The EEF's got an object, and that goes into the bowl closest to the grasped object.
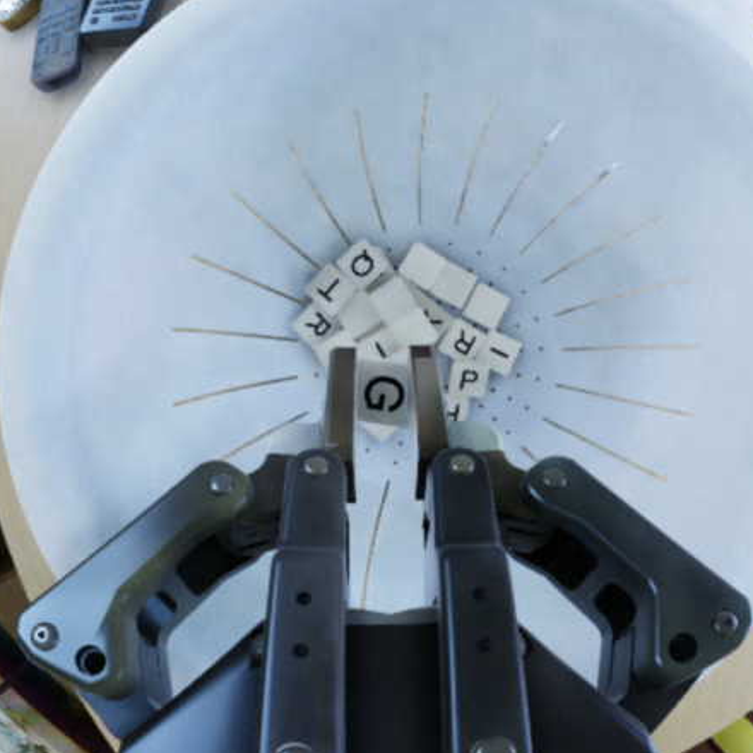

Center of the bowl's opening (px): [457, 369]
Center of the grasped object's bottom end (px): [384, 390]
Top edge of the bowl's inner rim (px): [447, 87]
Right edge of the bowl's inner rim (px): [701, 349]
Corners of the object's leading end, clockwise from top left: [358, 354], [421, 365], [409, 426], [346, 415]
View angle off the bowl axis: 12 degrees
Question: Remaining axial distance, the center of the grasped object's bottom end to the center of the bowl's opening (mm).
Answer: Unclear when looking along the axis: probably 10 to 28 mm. A side view would help.
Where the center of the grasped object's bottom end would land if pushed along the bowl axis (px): [382, 381]
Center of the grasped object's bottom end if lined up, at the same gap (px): [471, 376]
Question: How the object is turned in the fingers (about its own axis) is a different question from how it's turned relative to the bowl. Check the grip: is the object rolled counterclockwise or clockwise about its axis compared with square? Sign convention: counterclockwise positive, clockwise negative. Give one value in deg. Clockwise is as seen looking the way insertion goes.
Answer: -11
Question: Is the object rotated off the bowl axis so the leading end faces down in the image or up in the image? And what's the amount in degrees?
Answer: Unclear from this view: somewhere between 22 degrees up and 8 degrees down. A closer look or another angle would help.
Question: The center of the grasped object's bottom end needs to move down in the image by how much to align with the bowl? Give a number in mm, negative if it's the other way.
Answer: -4
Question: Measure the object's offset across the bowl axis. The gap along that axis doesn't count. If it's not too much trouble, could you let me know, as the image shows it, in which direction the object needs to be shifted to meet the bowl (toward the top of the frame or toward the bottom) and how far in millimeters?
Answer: Toward the top of the frame, 4 mm
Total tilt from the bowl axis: 2 degrees
